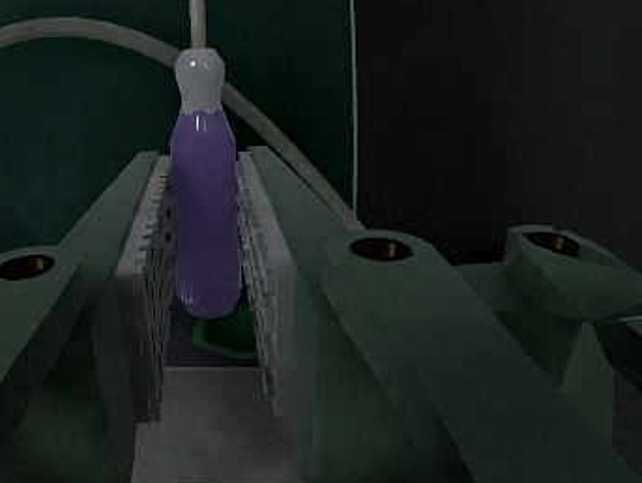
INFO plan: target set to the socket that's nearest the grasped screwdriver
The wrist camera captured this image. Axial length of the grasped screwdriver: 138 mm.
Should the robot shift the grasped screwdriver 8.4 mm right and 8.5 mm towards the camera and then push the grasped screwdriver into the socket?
Not yet. Tilt the grasped screwdriver's rear end 6.0 degrees towards the camera, pivoting on its leading end. Then make that move, and push it straight in.
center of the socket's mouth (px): [247, 328]
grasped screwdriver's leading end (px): [210, 310]
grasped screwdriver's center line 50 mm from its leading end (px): [201, 102]
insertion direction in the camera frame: [0.05, 0.92, 0.38]
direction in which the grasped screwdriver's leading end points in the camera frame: [0.04, 0.96, 0.28]
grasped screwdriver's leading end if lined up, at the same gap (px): [247, 325]
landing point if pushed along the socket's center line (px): [211, 313]
